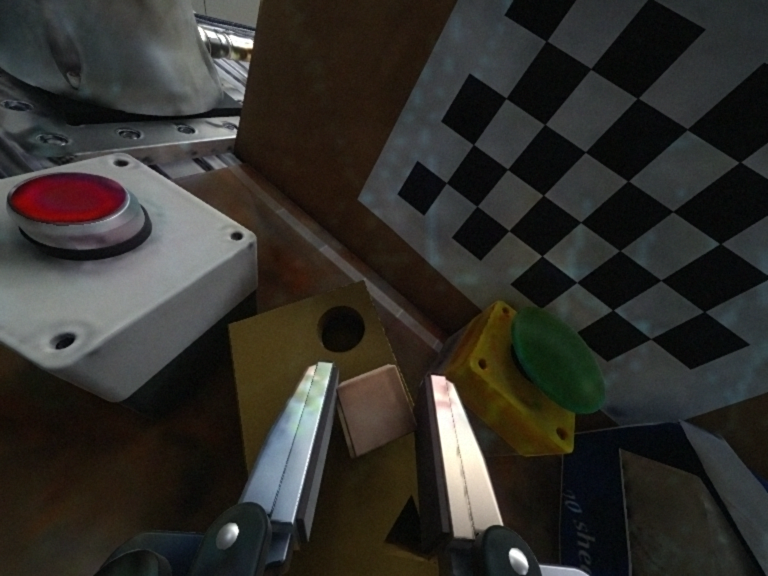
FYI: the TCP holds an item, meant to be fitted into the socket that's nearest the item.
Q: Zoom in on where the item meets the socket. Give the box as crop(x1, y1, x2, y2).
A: crop(280, 310, 470, 500)
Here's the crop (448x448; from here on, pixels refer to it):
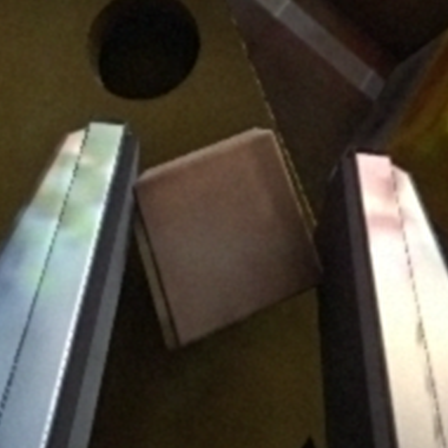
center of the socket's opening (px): (210, 249)
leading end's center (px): (220, 210)
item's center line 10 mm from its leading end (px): (224, 220)
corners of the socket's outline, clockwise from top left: (128, 208), (247, 159), (297, 291), (168, 351)
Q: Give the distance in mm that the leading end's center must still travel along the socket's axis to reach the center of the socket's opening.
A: Can't tell exactly when looking along the axis: roughly 0 to 8 mm. A side view would settle it.
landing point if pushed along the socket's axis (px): (221, 211)
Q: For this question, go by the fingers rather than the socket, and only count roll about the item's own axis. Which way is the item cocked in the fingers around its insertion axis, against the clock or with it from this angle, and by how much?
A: Against the clock, 26°
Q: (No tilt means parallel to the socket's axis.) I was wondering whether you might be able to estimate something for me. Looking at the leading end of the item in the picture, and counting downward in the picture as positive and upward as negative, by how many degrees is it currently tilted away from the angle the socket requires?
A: -9°
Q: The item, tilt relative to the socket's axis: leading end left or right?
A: left
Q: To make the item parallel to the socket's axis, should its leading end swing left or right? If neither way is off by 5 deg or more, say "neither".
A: neither
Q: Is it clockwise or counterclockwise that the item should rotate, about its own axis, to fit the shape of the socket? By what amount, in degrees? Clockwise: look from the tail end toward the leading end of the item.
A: 1 deg counterclockwise
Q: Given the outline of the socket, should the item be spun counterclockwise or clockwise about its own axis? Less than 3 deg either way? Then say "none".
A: none
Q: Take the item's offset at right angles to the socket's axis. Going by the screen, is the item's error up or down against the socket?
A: The error is up on the screen.
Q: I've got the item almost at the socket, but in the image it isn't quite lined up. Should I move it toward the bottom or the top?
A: bottom
